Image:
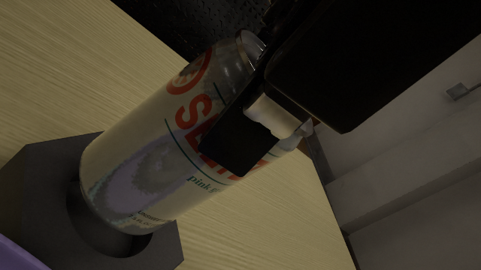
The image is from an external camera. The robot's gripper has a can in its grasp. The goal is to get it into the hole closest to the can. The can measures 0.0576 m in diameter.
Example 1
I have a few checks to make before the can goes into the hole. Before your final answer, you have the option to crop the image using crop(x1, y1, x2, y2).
crop(0, 10, 260, 270)
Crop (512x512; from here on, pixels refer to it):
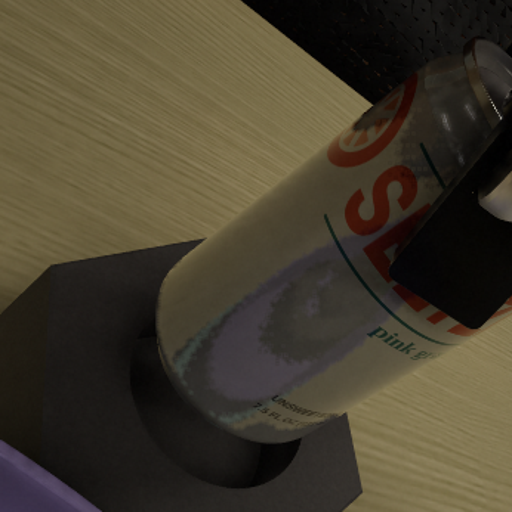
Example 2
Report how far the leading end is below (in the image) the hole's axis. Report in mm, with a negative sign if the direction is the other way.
-7
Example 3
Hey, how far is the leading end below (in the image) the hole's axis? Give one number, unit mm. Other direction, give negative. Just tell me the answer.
-7
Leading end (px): (233, 355)
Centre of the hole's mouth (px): (225, 390)
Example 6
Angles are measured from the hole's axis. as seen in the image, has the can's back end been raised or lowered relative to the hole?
it's been lowered.
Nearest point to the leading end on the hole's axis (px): (260, 365)
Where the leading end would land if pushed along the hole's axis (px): (197, 382)
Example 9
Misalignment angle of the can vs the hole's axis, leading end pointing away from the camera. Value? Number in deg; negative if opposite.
0
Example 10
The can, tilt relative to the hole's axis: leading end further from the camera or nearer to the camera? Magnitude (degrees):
0 deg
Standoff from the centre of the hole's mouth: 16 mm
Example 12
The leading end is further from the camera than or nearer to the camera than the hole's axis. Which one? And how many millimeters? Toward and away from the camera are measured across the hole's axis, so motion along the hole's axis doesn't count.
6 mm nearer
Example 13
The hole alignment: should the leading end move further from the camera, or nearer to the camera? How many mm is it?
6 mm further
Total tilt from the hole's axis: 2 deg
